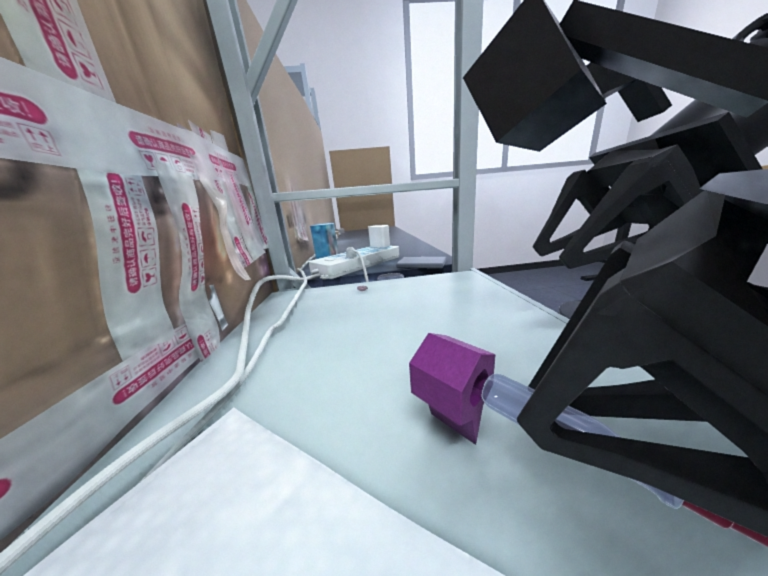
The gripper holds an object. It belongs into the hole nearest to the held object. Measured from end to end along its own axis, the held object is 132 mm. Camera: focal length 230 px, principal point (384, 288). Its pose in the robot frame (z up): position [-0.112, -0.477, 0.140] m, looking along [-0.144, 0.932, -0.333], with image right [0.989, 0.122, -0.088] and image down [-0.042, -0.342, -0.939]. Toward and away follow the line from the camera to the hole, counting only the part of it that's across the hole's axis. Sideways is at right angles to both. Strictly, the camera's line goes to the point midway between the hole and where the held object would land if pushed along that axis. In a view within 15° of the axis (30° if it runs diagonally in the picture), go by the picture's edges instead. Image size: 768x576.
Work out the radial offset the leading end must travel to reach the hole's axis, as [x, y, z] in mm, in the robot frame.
[-3.3, -4.0, 1.7]
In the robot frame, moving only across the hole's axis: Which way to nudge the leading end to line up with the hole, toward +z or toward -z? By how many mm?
1.7 mm +z
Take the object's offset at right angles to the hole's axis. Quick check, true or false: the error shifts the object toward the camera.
False
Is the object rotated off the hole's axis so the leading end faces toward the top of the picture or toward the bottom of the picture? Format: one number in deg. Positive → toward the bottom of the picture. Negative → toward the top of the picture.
-1.0
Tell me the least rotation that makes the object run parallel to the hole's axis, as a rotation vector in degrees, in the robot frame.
[-1, -1, 1]
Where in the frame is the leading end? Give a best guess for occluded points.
(485, 386)
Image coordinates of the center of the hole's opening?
(479, 387)
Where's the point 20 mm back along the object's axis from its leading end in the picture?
(526, 406)
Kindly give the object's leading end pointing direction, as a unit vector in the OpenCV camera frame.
[-0.67, -0.21, 0.71]
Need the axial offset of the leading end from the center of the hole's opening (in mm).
1.2
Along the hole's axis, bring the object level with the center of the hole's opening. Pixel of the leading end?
(483, 385)
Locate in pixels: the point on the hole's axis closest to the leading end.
(481, 388)
